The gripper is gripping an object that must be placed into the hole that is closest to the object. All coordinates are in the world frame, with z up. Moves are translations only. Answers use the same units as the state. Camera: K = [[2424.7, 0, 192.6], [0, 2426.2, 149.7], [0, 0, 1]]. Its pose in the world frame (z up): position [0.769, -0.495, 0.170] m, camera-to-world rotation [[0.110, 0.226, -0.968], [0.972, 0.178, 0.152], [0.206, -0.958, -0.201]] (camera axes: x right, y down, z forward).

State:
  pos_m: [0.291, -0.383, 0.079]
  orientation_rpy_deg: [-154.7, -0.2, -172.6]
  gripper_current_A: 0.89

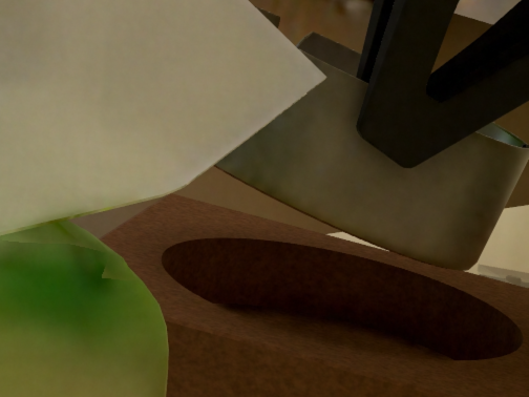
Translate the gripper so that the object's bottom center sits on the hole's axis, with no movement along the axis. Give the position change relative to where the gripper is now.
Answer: [0.004, 0.012, 0.000]
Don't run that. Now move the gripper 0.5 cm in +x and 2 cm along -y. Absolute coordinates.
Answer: [0.296, -0.403, 0.079]
